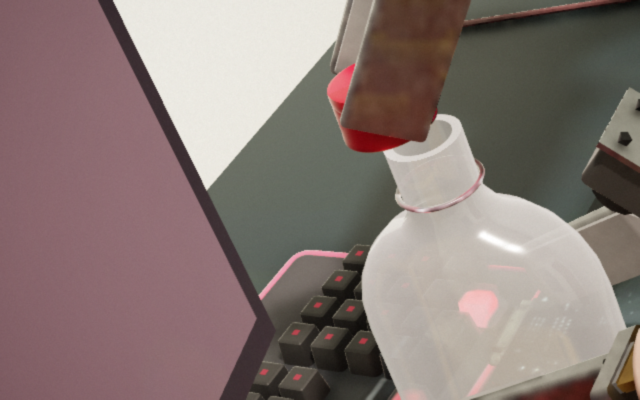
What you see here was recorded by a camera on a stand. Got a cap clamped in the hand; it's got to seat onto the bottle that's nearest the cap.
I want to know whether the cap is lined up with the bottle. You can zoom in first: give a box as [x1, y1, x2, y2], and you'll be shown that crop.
[290, 0, 540, 250]
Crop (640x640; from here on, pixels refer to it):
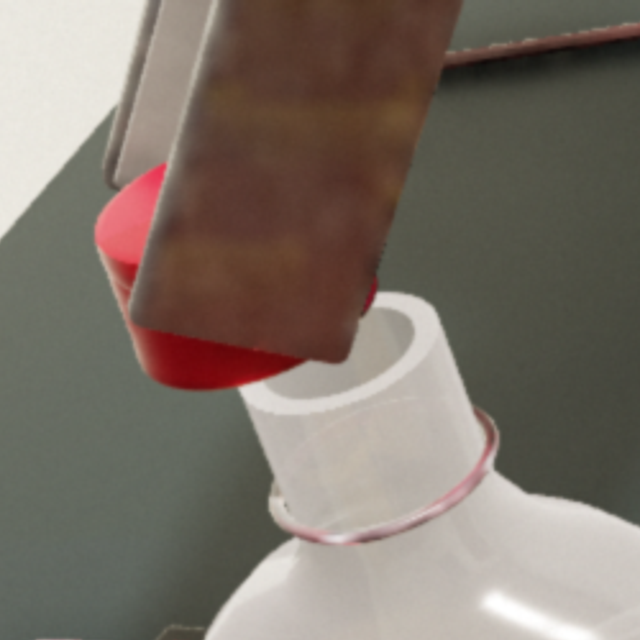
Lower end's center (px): (257, 319)
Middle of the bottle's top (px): (338, 352)
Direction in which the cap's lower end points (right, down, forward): [0.34, 0.81, 0.48]
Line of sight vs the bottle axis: 61°
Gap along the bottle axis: 2.2 mm
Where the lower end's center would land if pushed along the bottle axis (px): (263, 334)
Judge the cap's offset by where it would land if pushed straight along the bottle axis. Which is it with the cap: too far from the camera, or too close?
Too far from the camera, 11.1 mm.
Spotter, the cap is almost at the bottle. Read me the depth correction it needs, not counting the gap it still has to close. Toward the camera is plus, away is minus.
+11.1 mm
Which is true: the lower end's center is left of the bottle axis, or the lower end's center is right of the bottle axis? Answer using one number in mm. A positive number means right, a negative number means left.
-7.5
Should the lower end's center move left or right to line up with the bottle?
Right
